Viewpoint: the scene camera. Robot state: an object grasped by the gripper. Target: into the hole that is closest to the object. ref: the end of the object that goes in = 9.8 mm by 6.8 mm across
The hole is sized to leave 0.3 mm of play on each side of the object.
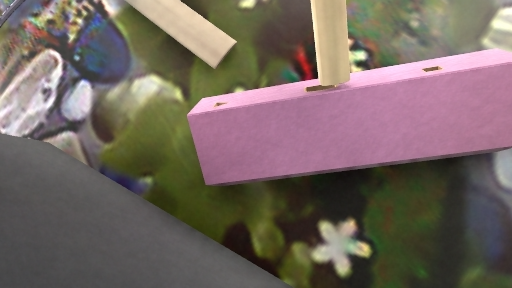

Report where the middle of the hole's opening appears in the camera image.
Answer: (320,87)
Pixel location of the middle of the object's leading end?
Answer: (334,82)
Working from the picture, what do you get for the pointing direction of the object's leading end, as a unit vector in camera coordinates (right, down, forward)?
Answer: [0.19, 0.83, 0.52]
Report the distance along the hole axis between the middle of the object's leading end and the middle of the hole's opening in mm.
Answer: 2 mm
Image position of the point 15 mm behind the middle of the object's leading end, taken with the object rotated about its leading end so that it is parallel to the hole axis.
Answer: (329,35)
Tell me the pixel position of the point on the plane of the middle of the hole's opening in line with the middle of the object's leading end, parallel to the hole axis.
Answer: (335,88)
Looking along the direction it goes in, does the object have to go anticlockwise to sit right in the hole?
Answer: No
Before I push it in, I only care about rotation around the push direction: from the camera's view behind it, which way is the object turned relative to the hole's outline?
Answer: Counterclockwise
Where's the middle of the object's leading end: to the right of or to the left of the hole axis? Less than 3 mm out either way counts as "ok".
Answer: right
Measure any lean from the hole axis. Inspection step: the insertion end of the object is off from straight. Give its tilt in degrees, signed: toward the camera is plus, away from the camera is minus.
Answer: -11°
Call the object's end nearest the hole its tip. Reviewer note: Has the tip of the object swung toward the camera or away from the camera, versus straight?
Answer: The tip has swung 11° away from the camera.
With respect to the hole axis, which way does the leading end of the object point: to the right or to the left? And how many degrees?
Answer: 2° left
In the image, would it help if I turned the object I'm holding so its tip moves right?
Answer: Yes
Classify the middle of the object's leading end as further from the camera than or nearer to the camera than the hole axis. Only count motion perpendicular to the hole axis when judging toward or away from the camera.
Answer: nearer
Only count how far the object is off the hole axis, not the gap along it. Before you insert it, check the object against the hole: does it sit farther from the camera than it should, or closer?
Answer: Closer
